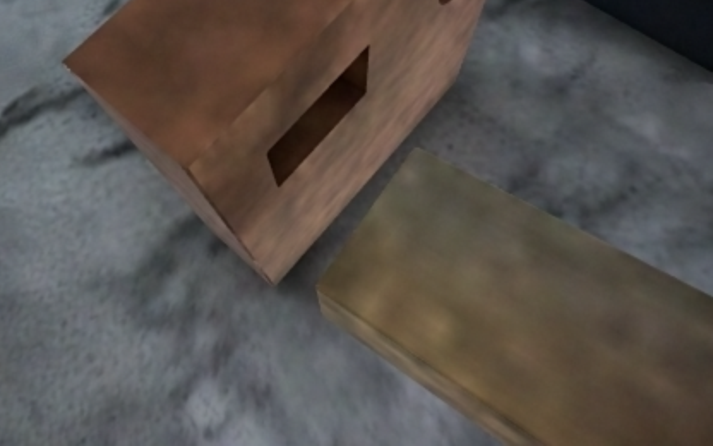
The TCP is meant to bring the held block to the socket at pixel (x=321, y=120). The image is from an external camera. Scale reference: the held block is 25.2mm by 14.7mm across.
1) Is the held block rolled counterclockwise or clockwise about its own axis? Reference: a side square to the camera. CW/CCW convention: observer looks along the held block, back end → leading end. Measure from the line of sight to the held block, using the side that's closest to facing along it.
Clockwise
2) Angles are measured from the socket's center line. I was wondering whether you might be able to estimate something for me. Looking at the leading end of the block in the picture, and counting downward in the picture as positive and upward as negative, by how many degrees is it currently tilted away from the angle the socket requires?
+7.5°
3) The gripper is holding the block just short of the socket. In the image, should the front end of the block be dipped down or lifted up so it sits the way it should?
up
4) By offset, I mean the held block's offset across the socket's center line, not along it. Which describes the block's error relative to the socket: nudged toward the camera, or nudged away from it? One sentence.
It's nudged toward the camera.
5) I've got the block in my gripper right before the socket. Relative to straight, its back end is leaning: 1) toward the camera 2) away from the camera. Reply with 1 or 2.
1
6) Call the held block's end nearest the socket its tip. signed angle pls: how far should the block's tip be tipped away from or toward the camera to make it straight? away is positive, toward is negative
-3.3°
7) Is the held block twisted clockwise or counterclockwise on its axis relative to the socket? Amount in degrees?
Clockwise, 5.3°
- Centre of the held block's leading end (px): (366,232)
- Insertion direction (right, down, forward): [-0.73, -0.59, 0.34]
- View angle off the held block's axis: 78.6°
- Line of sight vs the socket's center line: 70.9°
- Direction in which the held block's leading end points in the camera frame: [-0.79, -0.47, 0.40]
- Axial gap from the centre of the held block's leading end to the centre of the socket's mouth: 22.7 mm
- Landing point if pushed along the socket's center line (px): (255,144)
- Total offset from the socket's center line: 21.3 mm
